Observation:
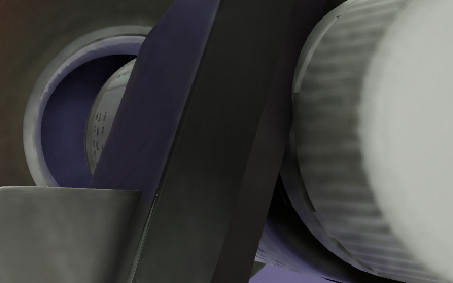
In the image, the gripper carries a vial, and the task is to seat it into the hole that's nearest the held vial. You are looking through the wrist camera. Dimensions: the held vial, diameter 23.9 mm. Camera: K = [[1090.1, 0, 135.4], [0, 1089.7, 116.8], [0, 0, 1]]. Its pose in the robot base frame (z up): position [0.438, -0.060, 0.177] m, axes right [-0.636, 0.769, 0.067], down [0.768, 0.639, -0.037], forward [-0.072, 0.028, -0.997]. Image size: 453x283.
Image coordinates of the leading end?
[170, 142]
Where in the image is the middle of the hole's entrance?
[132, 132]
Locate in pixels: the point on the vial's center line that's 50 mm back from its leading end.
[330, 135]
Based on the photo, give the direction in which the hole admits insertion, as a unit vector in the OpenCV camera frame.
[-0.07, 0.04, 1.00]
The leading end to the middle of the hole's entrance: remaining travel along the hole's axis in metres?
Unclear when looking along the axis: probably 0.0020 to 0.0180 m. A side view would settle it.
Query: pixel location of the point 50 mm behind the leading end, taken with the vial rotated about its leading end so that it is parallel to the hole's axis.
[229, 133]
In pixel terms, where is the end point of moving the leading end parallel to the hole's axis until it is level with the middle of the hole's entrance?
[165, 142]
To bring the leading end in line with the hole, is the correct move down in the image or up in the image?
up
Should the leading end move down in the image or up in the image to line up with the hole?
up
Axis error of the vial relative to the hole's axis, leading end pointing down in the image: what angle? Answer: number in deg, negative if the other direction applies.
0
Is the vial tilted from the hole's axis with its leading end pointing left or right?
left
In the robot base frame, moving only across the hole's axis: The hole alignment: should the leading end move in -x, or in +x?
+x
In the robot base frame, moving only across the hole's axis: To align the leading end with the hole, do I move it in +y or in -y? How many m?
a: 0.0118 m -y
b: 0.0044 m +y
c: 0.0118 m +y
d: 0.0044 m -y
d
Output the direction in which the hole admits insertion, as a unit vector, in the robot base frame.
[0.00, 0.00, -1.00]
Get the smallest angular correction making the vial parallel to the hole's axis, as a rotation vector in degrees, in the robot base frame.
[8, 6, 0]
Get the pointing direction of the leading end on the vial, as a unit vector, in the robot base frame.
[0.11, -0.14, -0.98]
